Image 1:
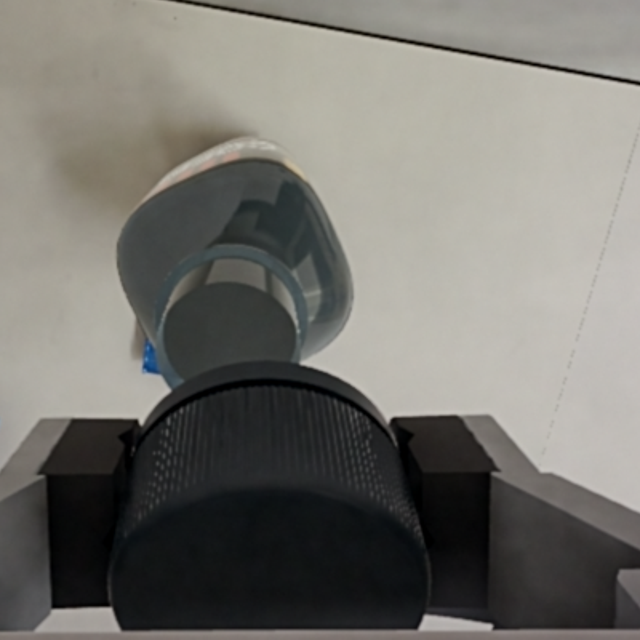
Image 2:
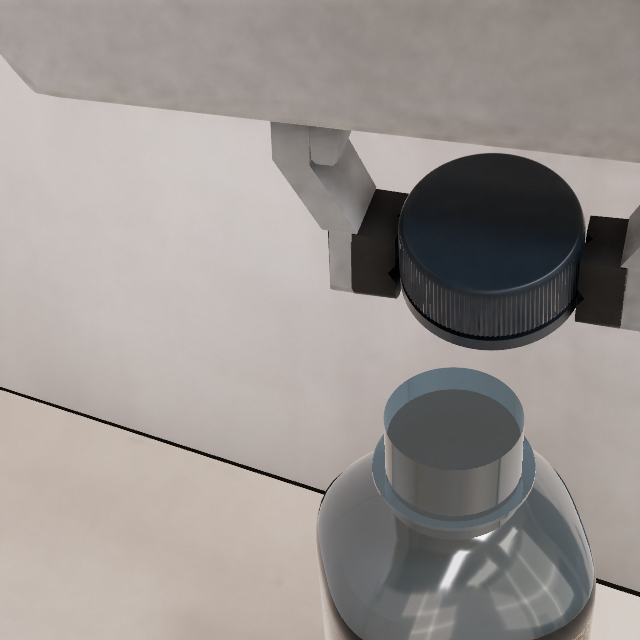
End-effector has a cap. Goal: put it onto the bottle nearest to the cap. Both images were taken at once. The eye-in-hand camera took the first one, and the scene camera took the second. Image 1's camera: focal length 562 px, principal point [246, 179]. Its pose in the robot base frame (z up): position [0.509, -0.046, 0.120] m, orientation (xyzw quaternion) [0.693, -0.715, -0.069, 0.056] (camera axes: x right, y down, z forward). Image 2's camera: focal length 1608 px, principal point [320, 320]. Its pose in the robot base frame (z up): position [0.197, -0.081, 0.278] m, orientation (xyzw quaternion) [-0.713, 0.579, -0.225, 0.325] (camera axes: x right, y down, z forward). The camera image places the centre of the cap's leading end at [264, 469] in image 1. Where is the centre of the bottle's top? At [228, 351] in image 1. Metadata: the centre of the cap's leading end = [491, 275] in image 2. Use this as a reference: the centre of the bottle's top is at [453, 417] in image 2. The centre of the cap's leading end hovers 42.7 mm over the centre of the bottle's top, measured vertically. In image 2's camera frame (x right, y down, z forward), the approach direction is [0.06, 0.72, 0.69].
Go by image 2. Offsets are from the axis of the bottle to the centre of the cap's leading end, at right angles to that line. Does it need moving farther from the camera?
No.
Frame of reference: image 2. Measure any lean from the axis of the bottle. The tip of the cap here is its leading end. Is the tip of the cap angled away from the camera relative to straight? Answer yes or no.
yes
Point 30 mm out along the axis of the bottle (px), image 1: [219, 434]
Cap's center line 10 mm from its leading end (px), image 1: [267, 533]
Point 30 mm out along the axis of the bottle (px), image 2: [453, 323]
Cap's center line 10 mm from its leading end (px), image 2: [491, 246]
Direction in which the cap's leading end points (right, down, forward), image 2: [0.09, 0.59, 0.80]
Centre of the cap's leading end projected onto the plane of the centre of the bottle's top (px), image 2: [488, 412]
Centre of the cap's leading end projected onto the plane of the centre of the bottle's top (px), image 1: [261, 337]
